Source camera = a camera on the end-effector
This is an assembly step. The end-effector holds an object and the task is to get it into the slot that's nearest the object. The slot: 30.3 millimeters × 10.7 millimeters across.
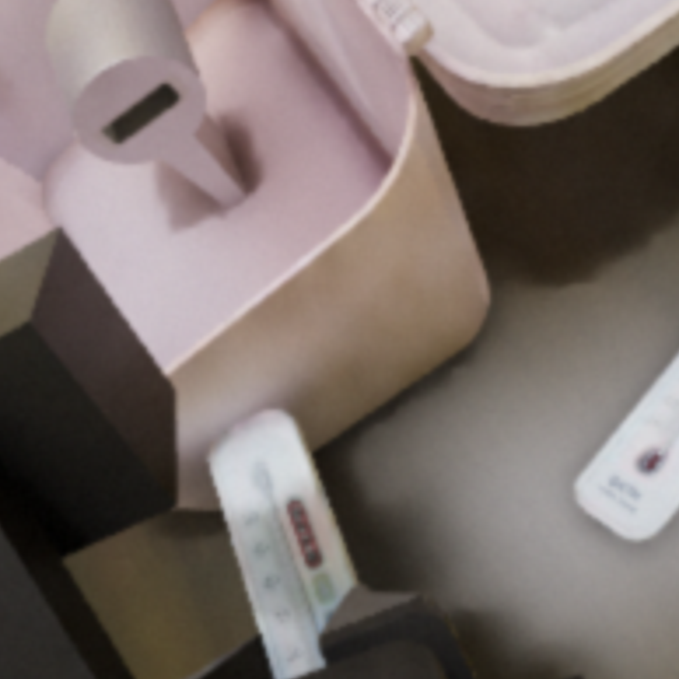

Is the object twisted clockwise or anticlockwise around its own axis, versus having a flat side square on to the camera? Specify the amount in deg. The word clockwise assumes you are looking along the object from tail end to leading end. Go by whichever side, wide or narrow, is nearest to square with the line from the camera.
13.2 deg anticlockwise

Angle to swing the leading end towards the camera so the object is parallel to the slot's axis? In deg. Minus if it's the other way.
10.3

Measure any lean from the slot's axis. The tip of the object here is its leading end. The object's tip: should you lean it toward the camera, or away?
toward

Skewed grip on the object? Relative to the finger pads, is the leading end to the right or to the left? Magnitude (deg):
0.1 deg left

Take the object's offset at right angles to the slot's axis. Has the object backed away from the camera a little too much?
Yes

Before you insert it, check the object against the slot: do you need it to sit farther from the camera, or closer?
Closer

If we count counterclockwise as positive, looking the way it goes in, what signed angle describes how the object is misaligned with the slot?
-9.6°
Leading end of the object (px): [248, 424]
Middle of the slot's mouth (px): [141, 114]
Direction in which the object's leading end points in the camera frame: [-0.29, -0.85, 0.43]
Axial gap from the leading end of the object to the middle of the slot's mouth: 123 mm
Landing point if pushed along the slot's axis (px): [143, 120]
